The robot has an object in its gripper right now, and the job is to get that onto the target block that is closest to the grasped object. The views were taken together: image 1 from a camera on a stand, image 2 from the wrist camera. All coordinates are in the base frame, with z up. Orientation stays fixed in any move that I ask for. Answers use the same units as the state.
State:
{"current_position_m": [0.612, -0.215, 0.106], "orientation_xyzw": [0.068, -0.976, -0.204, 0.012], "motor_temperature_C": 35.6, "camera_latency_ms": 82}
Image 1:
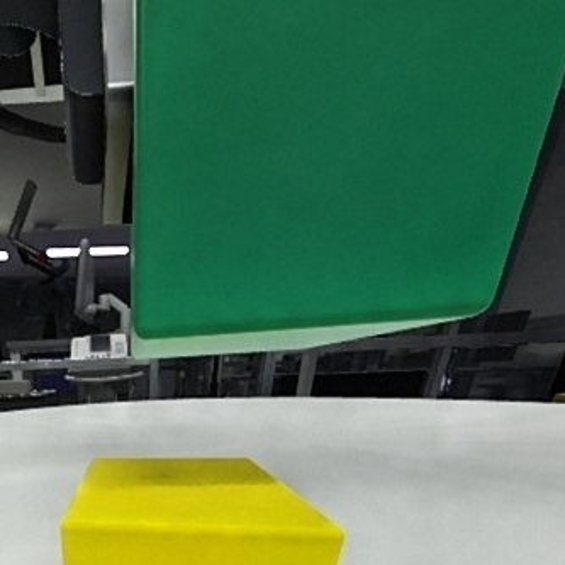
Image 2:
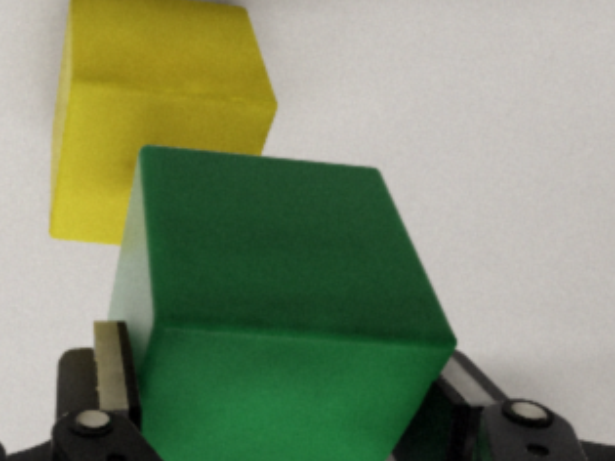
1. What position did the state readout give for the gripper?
[0.612, -0.215, 0.106]

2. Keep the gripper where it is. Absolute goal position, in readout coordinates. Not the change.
[0.612, -0.215, 0.106]
